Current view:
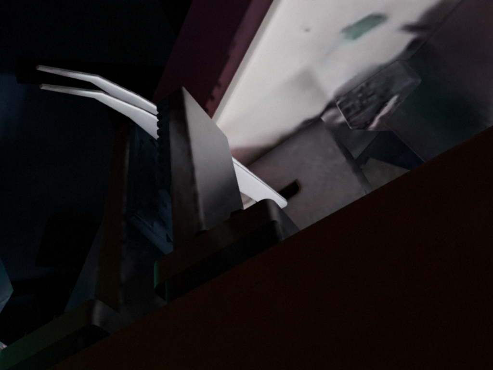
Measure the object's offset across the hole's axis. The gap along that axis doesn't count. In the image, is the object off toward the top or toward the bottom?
Bottom

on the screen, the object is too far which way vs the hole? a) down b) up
a

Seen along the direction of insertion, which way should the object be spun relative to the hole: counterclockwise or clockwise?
It should be spun counterclockwise.

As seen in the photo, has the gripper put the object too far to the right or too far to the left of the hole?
It has put it too far to the right.

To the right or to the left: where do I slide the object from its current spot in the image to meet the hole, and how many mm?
To the left, 2 mm

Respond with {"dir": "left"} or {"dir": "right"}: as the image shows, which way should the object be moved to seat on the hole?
{"dir": "left"}
